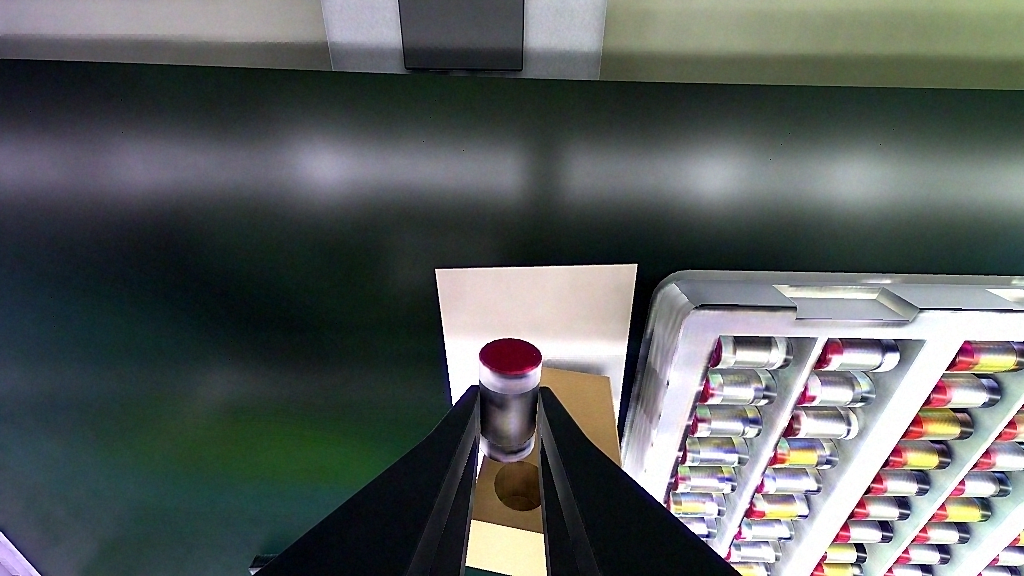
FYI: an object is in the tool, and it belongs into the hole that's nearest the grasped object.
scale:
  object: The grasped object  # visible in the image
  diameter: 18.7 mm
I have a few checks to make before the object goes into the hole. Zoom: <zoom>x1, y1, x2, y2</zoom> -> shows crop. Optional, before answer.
<zoom>350, 330, 580, 560</zoom>
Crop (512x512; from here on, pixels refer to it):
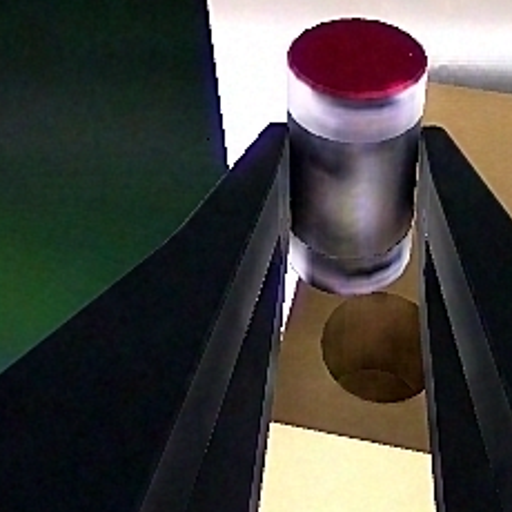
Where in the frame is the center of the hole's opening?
[381, 343]
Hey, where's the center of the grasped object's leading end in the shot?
[347, 245]
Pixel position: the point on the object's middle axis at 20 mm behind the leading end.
[353, 136]
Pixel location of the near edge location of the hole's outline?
[377, 403]
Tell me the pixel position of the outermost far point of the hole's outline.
[385, 291]
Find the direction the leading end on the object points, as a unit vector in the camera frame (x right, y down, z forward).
[-0.05, 0.92, 0.39]
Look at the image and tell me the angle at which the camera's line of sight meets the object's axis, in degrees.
44
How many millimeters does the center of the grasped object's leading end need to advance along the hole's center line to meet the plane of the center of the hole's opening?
21.2 mm
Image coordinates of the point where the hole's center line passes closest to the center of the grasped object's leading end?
[391, 248]
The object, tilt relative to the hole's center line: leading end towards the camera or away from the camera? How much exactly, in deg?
3° towards
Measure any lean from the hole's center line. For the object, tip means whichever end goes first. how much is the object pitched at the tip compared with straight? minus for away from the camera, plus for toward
+3°
